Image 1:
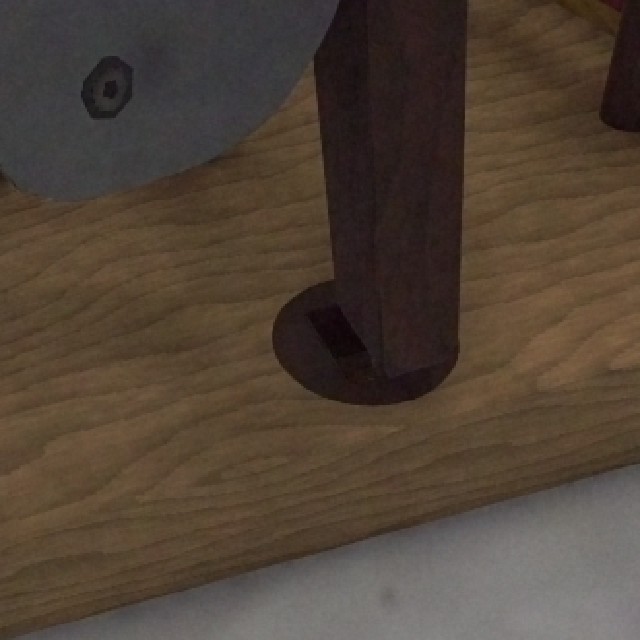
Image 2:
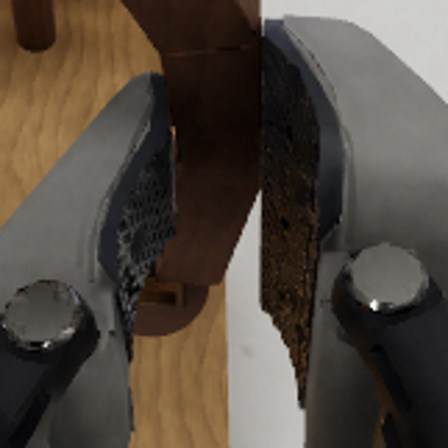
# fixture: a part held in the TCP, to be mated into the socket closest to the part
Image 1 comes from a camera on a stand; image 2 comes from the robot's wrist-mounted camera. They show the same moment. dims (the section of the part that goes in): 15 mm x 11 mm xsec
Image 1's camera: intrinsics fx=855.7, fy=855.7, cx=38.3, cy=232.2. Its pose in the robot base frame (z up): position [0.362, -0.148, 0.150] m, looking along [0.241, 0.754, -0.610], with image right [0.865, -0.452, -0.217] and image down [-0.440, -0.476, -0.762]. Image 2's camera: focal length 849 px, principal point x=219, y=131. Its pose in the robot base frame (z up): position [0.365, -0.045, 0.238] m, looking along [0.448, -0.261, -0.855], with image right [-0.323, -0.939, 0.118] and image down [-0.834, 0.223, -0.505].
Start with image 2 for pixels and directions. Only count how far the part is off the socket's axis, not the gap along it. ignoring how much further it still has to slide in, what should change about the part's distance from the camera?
make it closer
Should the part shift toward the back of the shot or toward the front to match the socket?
Toward the front
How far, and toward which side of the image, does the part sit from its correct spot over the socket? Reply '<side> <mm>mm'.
right 7.7mm
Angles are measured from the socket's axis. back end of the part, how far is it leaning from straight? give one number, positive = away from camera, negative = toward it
-4°
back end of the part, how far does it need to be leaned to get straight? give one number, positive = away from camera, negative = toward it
+4°
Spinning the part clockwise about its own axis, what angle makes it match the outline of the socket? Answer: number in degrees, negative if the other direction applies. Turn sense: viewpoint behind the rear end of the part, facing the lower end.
0
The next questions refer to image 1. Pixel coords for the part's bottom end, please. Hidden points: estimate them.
x=395, y=340
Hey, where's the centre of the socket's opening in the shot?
x=362, y=336
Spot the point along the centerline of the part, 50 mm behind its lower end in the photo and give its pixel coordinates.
x=384, y=44
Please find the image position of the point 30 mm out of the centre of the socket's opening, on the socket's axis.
x=365, y=188
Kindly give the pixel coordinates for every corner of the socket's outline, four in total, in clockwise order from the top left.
x=306, y=313, x=375, y=294, x=423, y=362, x=348, y=382
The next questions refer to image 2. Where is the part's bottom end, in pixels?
x=187, y=266
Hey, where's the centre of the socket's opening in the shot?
x=152, y=279
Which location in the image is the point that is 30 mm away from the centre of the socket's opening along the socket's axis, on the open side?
x=159, y=228
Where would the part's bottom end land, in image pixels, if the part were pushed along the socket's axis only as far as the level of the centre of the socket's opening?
x=185, y=276
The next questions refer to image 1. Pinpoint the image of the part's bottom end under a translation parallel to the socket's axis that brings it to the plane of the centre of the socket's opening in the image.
x=393, y=370
